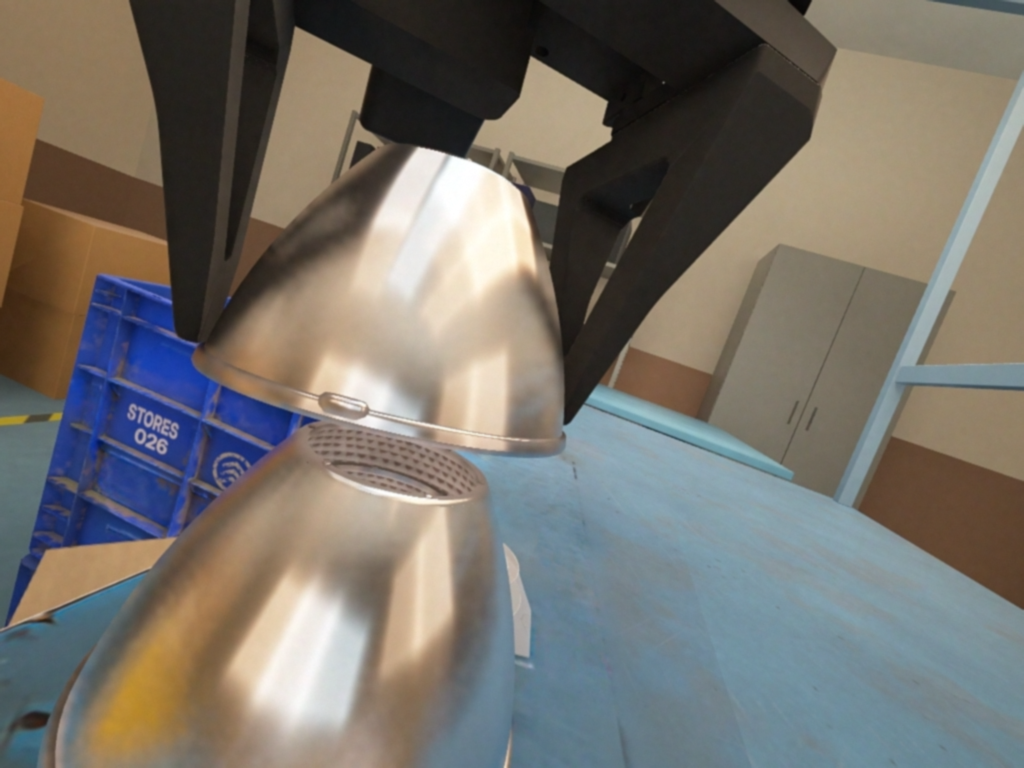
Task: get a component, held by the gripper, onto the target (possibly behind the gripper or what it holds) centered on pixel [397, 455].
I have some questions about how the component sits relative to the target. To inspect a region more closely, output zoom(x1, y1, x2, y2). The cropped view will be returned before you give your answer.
zoom(110, 10, 690, 590)
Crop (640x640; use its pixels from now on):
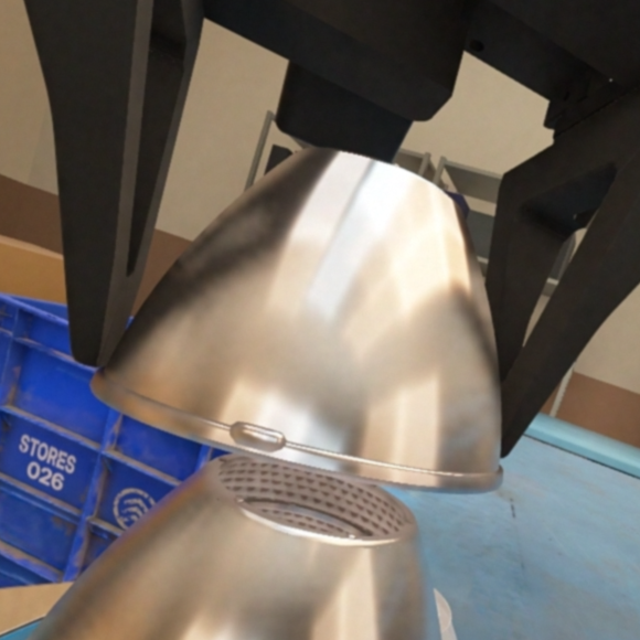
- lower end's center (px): [316, 430]
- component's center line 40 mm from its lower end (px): [372, 220]
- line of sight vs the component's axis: 82°
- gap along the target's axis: 4.6 mm
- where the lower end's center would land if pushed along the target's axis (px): [309, 453]
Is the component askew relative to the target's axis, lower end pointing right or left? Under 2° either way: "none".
right
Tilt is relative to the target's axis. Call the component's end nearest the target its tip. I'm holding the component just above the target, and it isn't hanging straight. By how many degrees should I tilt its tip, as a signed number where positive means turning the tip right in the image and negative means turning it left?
-3°
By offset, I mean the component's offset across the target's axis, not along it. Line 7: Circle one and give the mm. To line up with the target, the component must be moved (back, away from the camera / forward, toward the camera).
Forward, toward the camera, 19.9 mm
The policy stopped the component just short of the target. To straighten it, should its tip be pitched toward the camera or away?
Its tip should be pitched away from the camera.
